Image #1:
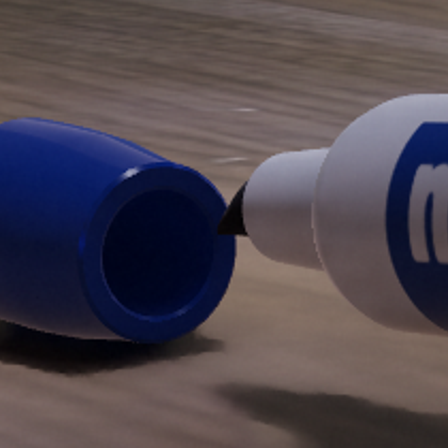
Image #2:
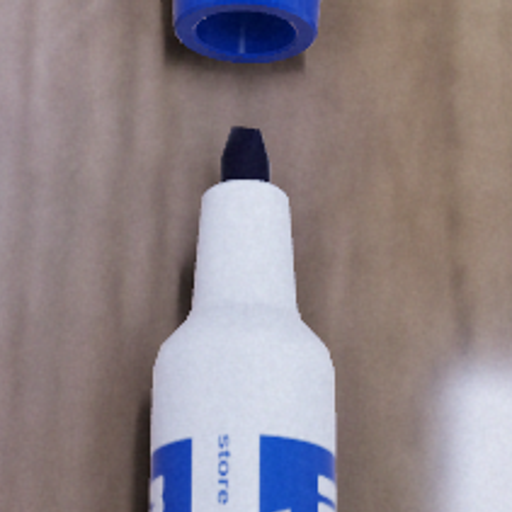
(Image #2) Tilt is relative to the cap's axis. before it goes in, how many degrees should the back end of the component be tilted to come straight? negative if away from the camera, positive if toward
-5.2°
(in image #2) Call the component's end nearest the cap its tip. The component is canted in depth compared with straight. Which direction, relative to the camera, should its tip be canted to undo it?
Toward the camera
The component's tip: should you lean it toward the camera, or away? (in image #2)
toward
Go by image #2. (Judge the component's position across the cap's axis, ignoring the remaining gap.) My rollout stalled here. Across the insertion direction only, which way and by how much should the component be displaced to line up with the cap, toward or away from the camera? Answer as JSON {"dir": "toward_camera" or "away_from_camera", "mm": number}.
{"dir": "away_from_camera", "mm": 4.6}
